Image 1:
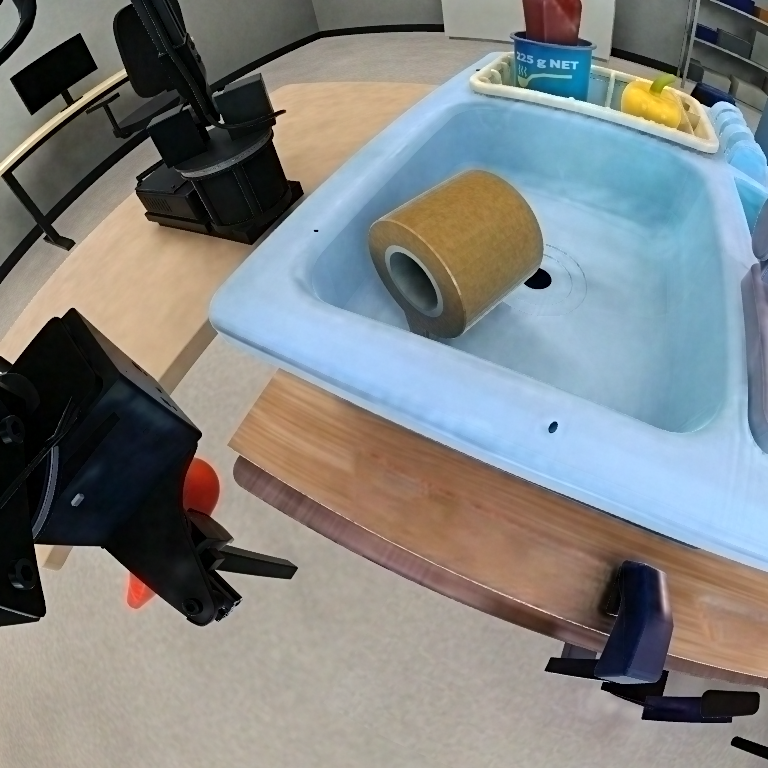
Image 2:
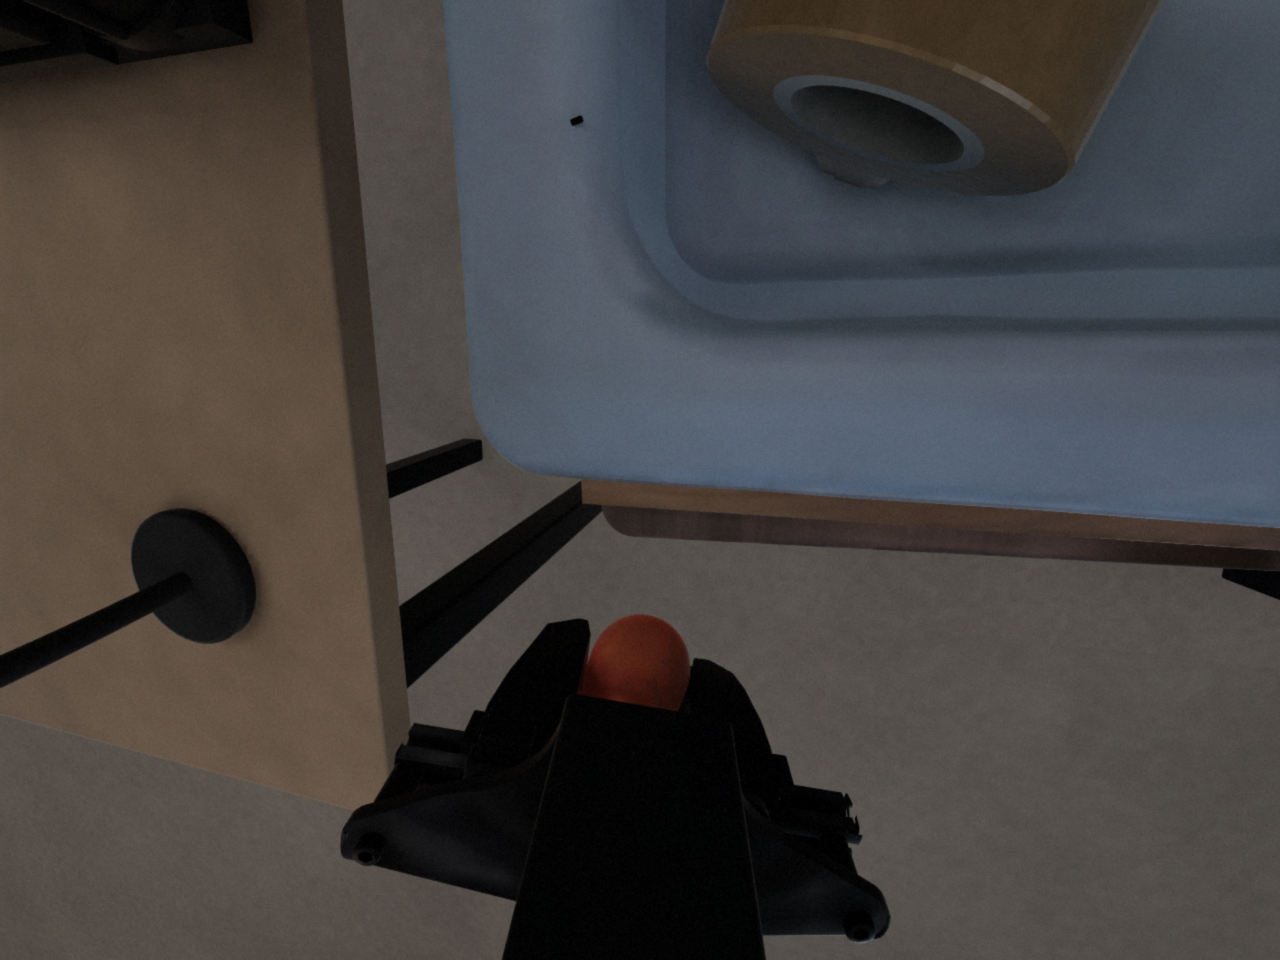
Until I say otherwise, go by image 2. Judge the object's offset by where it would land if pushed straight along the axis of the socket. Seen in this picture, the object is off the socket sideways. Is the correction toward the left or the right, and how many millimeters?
Toward the right, 1.4 mm

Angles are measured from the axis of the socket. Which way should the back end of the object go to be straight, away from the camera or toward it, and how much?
Toward the camera, 27 degrees.

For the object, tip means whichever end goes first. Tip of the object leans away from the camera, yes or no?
No

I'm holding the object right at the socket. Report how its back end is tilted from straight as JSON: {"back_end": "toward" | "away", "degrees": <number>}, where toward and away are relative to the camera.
{"back_end": "away", "degrees": 27}

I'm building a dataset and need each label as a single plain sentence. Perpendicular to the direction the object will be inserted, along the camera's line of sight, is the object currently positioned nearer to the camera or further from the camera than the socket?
It is positioned further from the camera.

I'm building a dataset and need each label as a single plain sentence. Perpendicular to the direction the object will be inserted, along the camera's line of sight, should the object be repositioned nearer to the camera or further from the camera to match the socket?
It should be repositioned nearer to the camera.

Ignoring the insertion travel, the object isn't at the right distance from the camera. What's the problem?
It's too far from the camera.
